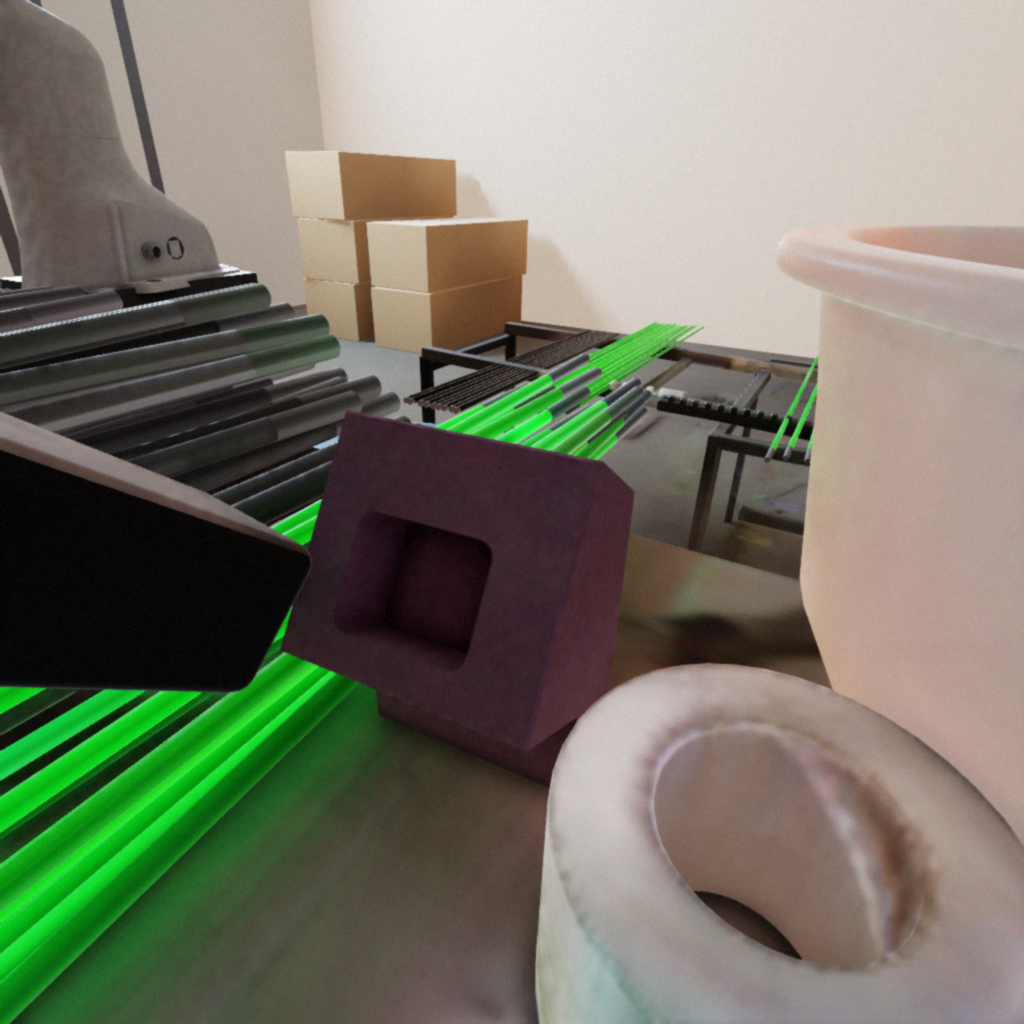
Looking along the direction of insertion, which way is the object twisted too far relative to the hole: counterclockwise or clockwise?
clockwise
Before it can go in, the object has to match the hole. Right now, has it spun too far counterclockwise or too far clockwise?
clockwise
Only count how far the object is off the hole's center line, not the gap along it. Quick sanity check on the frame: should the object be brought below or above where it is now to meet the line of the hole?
Above
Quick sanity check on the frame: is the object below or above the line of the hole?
Below
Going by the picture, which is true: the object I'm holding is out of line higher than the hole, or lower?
lower
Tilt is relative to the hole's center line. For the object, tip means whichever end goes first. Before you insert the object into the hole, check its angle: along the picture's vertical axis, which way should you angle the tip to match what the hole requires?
Up
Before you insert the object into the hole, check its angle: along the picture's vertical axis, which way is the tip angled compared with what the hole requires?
Down
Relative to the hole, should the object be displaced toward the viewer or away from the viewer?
Toward the viewer
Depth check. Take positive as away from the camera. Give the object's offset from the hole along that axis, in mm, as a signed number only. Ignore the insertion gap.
+15.5
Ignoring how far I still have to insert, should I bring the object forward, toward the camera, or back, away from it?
I should bring it forward.
